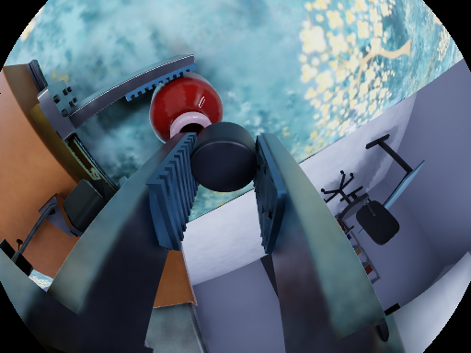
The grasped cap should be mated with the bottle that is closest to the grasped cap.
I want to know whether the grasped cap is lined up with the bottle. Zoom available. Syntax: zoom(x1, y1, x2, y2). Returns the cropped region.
zoom(150, 70, 310, 230)
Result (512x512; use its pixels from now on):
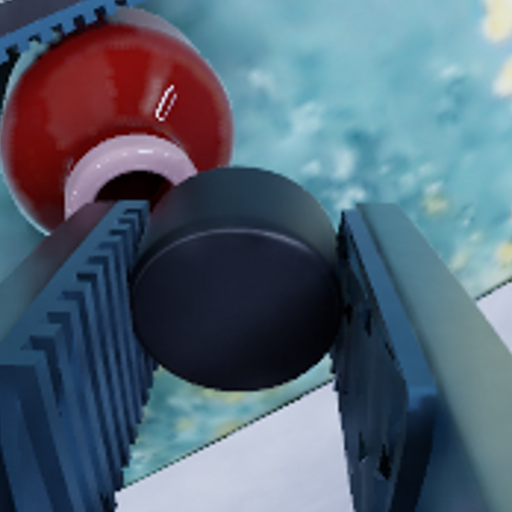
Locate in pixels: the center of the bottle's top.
[137, 215]
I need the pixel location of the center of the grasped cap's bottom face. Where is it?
[239, 254]
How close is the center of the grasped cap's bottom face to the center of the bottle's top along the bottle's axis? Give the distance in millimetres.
15 mm
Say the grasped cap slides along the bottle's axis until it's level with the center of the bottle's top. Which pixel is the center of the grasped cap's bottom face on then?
[211, 197]
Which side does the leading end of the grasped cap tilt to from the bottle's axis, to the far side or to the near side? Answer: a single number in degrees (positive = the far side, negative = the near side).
+9
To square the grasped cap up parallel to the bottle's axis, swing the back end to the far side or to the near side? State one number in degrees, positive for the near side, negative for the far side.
-9
